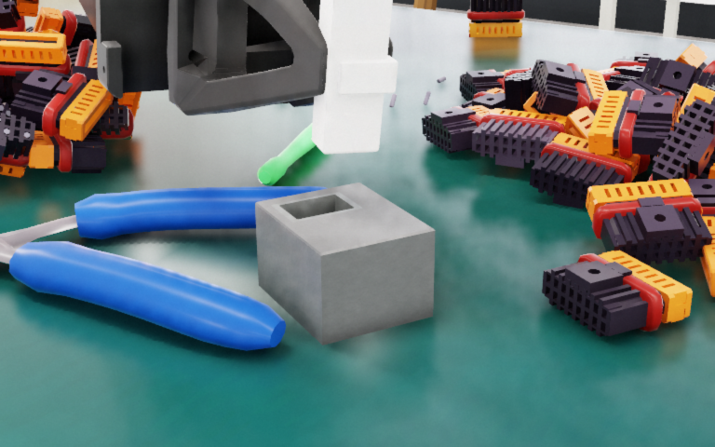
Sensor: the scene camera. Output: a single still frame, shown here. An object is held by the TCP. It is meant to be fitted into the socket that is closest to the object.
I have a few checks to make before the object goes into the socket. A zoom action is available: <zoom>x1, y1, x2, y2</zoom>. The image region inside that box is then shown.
<zoom>160, 0, 490, 330</zoom>
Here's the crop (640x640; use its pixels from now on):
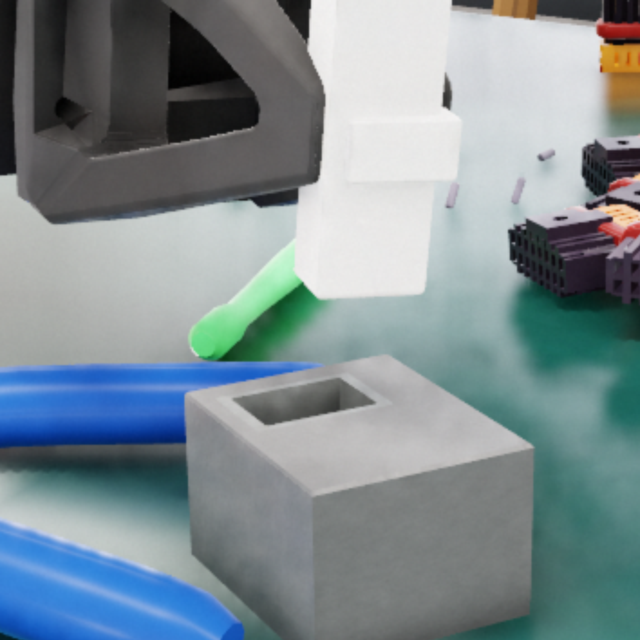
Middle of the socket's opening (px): (303, 401)
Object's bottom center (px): (358, 285)
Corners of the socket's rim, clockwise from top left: (230, 398), (339, 377), (378, 403), (266, 426)
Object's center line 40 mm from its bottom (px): (378, 33)
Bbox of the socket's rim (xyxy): [230, 377, 378, 426]
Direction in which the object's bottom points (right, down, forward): [-0.08, 0.92, 0.40]
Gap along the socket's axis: 18.1 mm
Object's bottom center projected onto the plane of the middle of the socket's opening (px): (359, 393)
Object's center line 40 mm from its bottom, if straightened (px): (355, 31)
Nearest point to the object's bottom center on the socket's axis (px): (301, 292)

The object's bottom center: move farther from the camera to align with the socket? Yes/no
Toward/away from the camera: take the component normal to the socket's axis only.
No

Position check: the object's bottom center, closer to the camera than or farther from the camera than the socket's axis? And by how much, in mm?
Farther, 3.0 mm

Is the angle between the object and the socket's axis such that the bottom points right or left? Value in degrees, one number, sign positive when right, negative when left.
-5

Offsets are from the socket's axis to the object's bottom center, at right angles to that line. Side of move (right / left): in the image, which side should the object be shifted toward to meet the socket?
Left

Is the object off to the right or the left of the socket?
It's off to the right.

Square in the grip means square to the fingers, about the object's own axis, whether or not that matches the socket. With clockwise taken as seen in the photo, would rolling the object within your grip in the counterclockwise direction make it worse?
No

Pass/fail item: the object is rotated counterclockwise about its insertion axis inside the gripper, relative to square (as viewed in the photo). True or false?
False

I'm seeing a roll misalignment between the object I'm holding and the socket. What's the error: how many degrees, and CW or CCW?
9° CW

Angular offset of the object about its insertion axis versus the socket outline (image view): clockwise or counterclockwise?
clockwise
